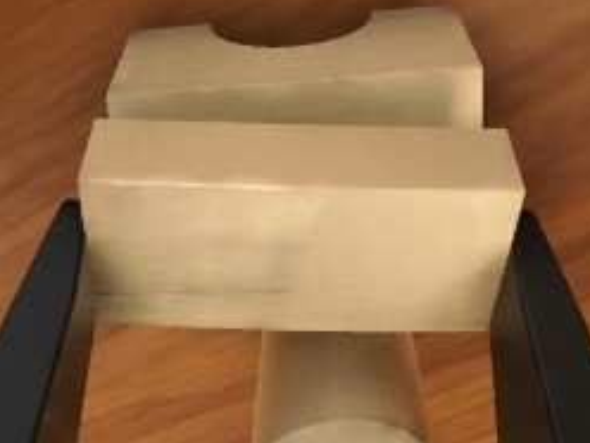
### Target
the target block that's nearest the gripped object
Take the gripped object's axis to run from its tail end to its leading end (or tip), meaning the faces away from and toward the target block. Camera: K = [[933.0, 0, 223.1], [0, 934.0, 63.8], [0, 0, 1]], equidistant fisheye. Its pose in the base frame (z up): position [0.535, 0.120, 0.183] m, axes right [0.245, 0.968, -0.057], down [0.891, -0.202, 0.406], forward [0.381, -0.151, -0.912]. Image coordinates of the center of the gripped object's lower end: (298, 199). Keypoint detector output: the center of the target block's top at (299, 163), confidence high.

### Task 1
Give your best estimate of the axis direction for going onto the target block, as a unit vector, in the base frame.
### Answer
[0.00, 0.00, -1.00]
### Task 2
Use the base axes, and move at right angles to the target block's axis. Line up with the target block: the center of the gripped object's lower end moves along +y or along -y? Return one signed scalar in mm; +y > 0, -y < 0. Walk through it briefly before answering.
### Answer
Move right ≈ 0.3 mm, along [0.19, 0.98, 0.00]
Move farther from the camera ≈ 0.5 mm, along [0.98, -0.19, 0.00]
y: 0.3 × 0.98 + 0.5 × -0.19 = 0.2 mm
So: 0.2
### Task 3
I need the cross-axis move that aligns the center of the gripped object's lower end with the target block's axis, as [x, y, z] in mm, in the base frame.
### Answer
[0.6, 0.2, 0.0]
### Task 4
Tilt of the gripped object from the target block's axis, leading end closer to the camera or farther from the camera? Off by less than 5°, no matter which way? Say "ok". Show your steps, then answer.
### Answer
Leading end at (298, 199)
10 mm back along its center line: (298, 244)
If it were straight, that would be at (298, 236)
The difference has a component of 9.3 px farther from the camera
At about 5.67 px/mm, that's 9.3 / 5.67 = 1.6 mm
Its tail end leans asin(1.6 / 10) = 9° that way, so its leading end points closer to the camera
So: closer
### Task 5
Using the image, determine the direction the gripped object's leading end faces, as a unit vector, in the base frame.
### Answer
[-0.16, 0.03, -0.99]
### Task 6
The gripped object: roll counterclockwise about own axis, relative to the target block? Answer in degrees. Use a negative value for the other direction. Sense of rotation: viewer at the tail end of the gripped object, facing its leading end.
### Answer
-7
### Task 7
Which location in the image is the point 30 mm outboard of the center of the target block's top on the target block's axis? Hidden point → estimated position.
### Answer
(302, 272)
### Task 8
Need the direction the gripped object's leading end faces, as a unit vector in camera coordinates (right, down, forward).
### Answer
[0.05, -0.55, 0.83]
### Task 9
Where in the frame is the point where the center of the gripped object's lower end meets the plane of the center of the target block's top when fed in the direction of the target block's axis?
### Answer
(297, 160)
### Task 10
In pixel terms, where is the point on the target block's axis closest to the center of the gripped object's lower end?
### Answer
(300, 201)
